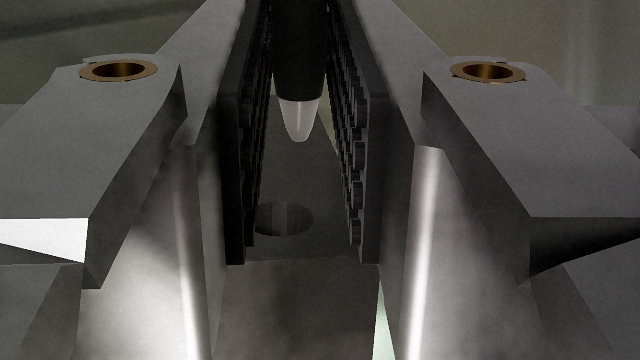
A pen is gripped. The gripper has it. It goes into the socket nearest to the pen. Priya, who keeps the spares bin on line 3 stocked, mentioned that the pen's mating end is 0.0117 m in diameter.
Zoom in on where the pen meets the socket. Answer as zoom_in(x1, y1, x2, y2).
zoom_in(90, 0, 450, 360)
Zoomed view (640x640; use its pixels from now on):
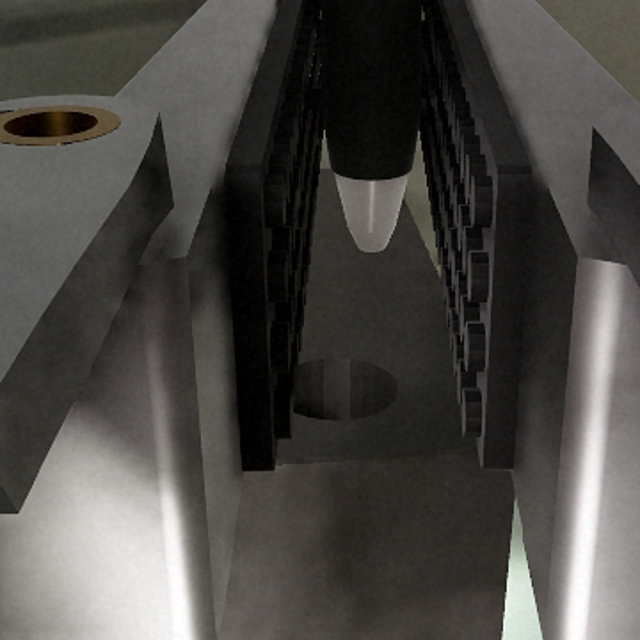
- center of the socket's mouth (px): [336, 387]
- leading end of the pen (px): [371, 248]
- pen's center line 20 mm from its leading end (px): [371, 83]
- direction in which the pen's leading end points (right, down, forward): [-0.01, 0.90, 0.43]
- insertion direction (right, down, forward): [-0.03, 0.90, 0.44]
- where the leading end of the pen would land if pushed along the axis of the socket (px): [368, 398]
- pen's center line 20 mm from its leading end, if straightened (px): [375, 84]

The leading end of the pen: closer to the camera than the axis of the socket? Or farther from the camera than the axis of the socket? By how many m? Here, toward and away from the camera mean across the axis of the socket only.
closer, 0.0026 m

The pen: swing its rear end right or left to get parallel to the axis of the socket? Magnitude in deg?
right, 1°

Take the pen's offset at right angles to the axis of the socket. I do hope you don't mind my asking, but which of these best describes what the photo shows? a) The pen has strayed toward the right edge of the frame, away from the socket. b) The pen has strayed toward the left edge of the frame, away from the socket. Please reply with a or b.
a
